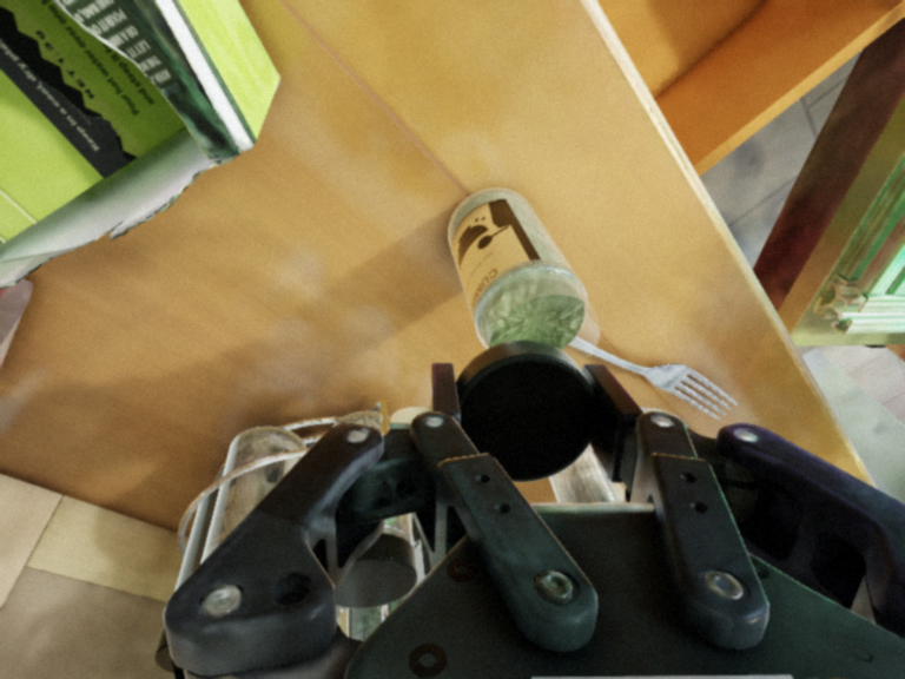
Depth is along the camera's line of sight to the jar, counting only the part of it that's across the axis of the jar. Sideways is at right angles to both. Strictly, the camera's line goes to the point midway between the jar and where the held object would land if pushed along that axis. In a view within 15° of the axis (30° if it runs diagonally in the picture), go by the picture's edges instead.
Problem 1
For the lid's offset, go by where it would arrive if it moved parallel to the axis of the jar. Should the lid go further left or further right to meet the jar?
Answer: right
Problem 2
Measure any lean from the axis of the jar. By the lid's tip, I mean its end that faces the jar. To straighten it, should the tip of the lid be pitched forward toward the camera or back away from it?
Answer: The tip should be pitched forward toward the camera.
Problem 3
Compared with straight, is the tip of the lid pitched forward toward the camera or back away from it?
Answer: The tip is pitched back away from the camera.
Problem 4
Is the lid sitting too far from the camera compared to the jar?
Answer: Yes
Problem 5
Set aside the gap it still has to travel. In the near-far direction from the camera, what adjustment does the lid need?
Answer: Move it nearer the camera.
